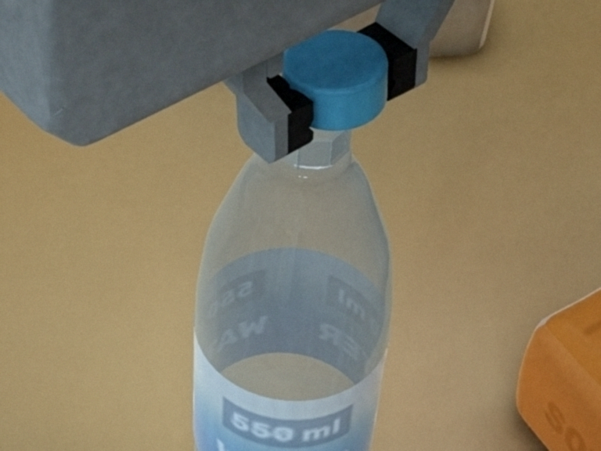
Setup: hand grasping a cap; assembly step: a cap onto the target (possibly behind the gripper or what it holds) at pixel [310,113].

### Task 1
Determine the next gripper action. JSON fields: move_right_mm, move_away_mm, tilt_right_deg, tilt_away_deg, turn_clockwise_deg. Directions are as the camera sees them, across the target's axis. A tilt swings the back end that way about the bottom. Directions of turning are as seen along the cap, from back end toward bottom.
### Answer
{"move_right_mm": -6.8, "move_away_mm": -3.5, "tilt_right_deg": 5, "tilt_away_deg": -4, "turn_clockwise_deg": 0}
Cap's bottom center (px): (334, 99)
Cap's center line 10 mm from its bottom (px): (334, 72)
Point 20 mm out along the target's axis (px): (314, 62)
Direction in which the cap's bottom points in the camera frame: [0.02, 0.73, 0.68]
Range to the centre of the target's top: 43.5 cm
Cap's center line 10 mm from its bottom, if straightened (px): (337, 74)
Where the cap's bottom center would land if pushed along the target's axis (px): (334, 107)
